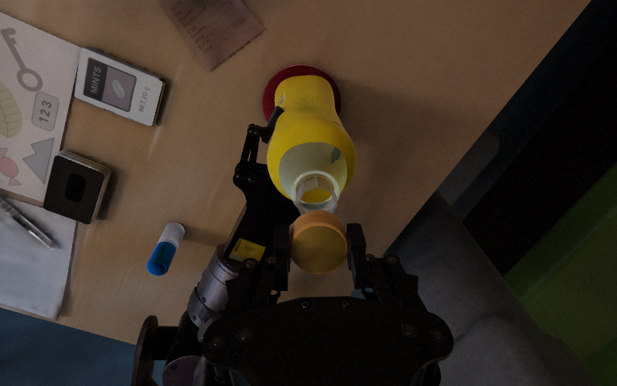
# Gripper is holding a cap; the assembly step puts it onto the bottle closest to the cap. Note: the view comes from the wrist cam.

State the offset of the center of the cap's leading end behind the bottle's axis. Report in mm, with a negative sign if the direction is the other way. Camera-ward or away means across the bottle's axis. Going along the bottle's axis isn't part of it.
4.0
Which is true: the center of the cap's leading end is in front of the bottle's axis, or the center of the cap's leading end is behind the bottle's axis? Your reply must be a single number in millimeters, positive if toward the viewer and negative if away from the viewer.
-4.0
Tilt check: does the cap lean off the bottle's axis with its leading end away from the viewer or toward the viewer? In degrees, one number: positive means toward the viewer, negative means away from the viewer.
-11
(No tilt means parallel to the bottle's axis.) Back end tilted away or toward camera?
toward
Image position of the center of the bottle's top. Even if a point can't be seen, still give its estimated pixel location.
(316, 204)
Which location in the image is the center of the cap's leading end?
(317, 235)
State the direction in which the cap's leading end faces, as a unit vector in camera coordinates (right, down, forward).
[-0.02, -0.34, 0.94]
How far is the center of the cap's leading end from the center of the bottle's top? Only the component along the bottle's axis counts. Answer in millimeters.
26.3 mm
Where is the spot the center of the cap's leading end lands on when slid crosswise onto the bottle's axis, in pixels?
(320, 229)
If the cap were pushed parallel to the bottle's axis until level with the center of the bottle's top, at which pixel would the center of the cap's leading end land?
(314, 210)
